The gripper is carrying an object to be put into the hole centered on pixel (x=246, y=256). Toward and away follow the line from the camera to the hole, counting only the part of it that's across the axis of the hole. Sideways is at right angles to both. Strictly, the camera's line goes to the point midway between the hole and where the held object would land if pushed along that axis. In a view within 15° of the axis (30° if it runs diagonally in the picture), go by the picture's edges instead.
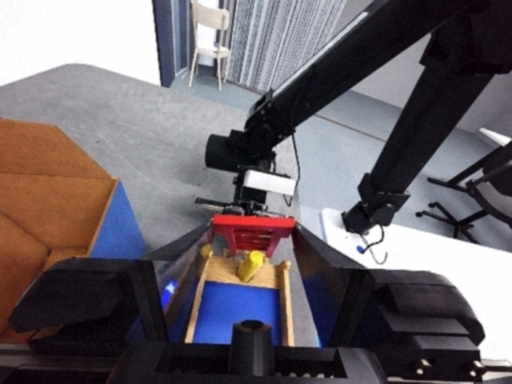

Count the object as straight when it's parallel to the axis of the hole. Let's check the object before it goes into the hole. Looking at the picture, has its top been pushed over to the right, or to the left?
Left

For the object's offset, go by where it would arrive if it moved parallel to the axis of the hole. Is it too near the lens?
Yes

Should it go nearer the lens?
No

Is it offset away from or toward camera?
Toward

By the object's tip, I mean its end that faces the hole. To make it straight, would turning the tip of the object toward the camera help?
Yes
